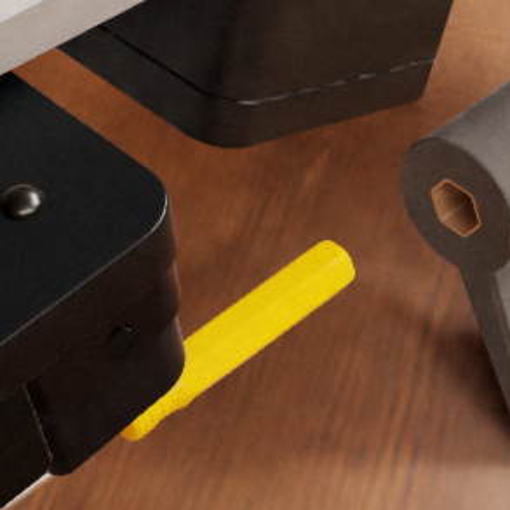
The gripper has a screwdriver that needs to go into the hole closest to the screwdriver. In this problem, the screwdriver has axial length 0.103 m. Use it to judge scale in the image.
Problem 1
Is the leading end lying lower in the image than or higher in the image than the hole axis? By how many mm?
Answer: higher, 4.6 mm
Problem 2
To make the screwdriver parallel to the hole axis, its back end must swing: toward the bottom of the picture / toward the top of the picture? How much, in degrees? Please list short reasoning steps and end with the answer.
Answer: Leading end at (341, 258)
50 mm back along its center line: (130, 412)
If it were straight, that would be at (128, 406)
The difference has a component of 5.9 px toward the bottom of the picture
At about 6.15 px/mm, that's 5.9 / 6.15 = 1.0 mm
Its back end leans asin(1.0 / 50) = 1° that way, so its leading end points toward the top of the picture
Final answer: up, 1°
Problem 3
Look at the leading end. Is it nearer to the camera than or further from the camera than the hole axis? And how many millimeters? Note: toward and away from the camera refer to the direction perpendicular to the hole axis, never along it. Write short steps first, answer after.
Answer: Leading end at (341, 258), hole at (455, 208)
Gap along the axis ≈ 26.5 mm
Pushed straight in, it lands at (437, 191)
Its miss has a component of 5.1 px further from the camera
Scale that way ≈ 3.2 px/mm
Offset = 5.1 / 3.2 = 1.6 mm
Final answer: further, 1.6 mm
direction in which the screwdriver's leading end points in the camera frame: [0.68, -0.52, 0.52]
